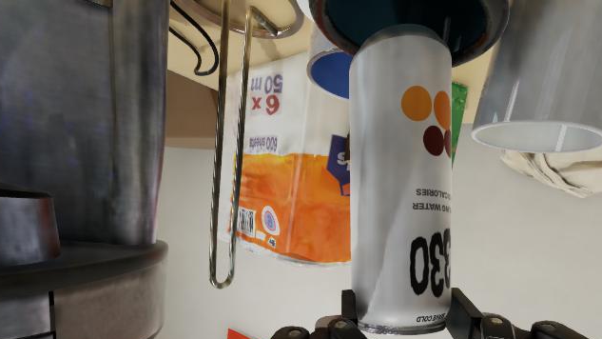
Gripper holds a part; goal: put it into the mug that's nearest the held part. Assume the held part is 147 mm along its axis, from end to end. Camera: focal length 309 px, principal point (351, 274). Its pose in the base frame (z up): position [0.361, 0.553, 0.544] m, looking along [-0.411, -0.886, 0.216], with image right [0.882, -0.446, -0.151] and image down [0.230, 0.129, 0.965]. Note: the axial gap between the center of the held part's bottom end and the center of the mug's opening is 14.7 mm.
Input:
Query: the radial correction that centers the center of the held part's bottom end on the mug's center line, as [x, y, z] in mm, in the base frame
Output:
[-2.0, -3.3, 0.0]
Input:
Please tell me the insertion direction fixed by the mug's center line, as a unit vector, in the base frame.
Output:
[0.00, 0.00, -1.00]
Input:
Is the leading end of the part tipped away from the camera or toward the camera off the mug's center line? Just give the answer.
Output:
away
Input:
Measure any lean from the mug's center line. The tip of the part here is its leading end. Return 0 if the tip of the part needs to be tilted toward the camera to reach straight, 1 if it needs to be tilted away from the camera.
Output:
0
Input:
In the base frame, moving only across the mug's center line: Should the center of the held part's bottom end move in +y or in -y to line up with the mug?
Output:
-y
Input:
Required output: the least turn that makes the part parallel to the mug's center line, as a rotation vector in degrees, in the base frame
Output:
[6, -14, 0]
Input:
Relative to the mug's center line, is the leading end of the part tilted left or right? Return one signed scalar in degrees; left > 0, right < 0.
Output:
11
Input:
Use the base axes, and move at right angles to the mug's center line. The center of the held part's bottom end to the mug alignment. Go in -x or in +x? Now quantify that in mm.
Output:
2.0 mm -x
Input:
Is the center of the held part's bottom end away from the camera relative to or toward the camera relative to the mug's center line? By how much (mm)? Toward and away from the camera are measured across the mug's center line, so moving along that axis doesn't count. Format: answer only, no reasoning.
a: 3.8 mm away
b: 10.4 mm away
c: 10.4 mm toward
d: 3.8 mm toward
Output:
d
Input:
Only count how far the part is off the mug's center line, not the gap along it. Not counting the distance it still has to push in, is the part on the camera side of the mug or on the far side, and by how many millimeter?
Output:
On the camera side, 3.8 mm.
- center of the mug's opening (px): (402, 28)
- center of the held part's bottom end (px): (398, 55)
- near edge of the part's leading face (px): (402, 22)
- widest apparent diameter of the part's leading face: 88 px
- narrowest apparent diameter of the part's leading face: 57 px
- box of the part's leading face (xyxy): [356, 22, 443, 81]
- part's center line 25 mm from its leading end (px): (399, 102)
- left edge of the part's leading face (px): (356, 58)
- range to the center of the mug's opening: 21.6 cm
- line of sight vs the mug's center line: 64 degrees
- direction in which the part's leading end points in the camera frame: [-0.02, -1.00, -0.02]
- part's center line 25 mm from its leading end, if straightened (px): (390, 105)
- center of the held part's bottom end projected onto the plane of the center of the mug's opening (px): (404, 24)
